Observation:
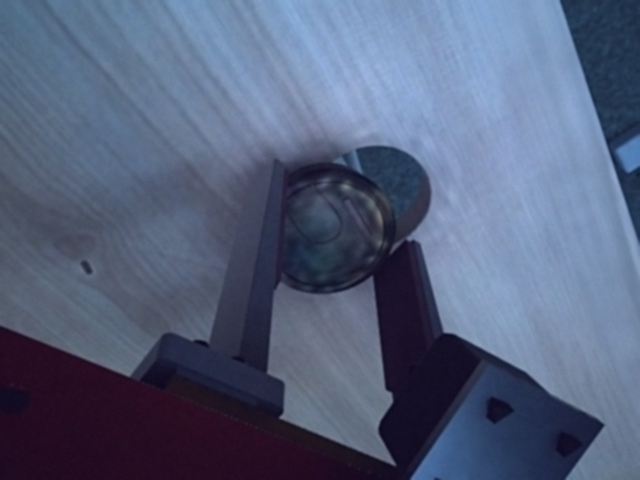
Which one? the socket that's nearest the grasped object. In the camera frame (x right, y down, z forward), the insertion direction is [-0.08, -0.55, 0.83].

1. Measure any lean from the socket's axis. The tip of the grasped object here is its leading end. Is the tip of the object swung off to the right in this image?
No.
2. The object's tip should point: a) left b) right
b
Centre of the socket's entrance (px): x=372, y=200
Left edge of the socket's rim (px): x=314, y=214
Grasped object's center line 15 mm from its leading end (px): x=328, y=235
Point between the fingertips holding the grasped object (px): x=334, y=224
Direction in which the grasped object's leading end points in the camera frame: [-0.13, -0.47, 0.87]
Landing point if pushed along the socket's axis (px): x=321, y=207
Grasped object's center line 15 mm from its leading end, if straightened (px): x=326, y=238
